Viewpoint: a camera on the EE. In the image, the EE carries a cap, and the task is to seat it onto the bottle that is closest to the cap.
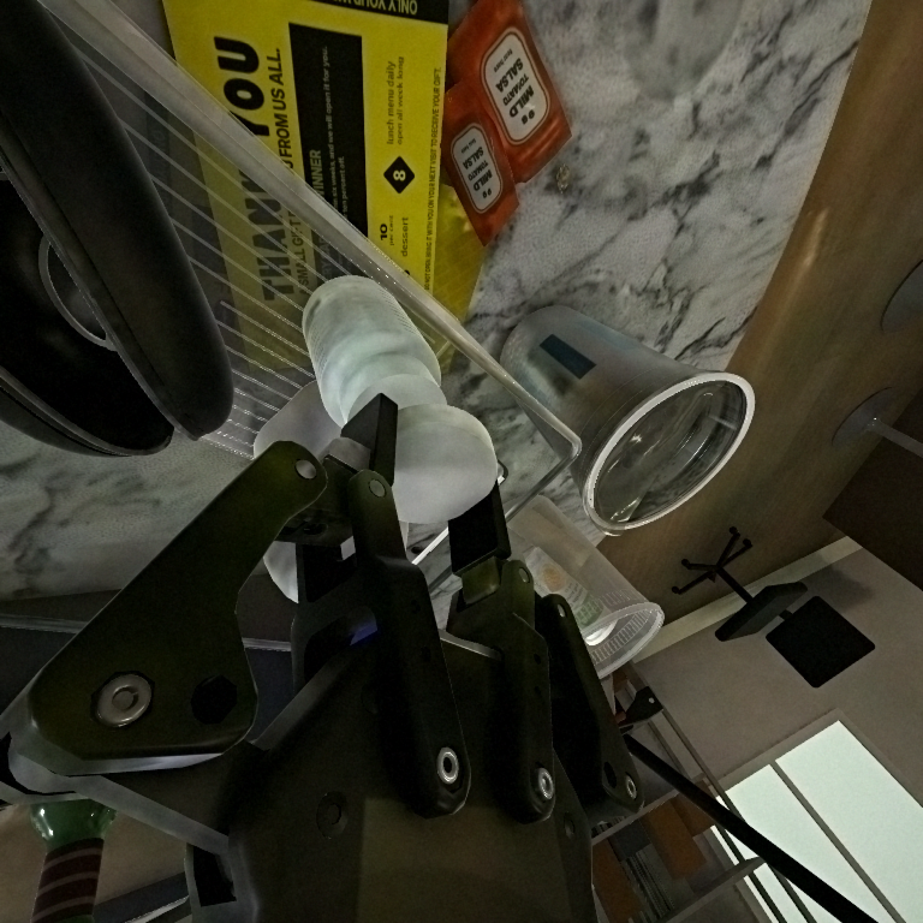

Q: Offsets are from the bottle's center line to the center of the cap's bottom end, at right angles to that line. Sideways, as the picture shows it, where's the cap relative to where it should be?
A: Too far right
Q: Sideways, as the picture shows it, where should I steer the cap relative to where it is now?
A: Further left
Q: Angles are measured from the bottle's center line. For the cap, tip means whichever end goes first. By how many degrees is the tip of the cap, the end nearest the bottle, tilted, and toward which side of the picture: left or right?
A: 14.4° to the right
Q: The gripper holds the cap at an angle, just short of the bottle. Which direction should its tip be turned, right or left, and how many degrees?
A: Left, 14.4 degrees
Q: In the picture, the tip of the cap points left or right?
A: right
